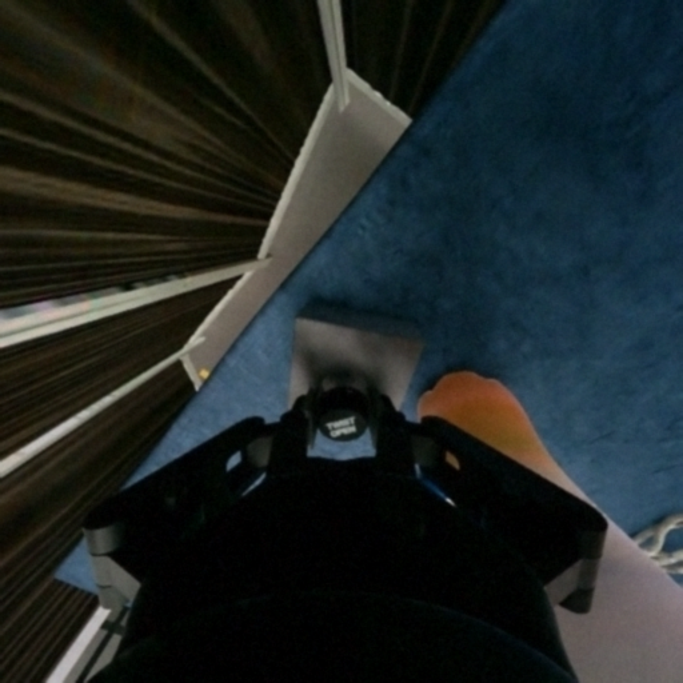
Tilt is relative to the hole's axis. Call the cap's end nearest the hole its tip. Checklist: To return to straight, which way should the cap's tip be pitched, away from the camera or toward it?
The tip should be pitched 5° away from the camera.

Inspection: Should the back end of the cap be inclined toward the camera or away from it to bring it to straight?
The back end should be inclined 5° toward the camera.

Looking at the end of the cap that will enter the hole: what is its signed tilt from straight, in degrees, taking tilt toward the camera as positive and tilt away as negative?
5°

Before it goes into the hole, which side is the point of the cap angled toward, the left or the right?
It's angled toward the left.

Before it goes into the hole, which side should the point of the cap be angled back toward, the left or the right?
It should be angled back toward the right.

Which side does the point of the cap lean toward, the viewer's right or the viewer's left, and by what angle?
The viewer's left, 5°
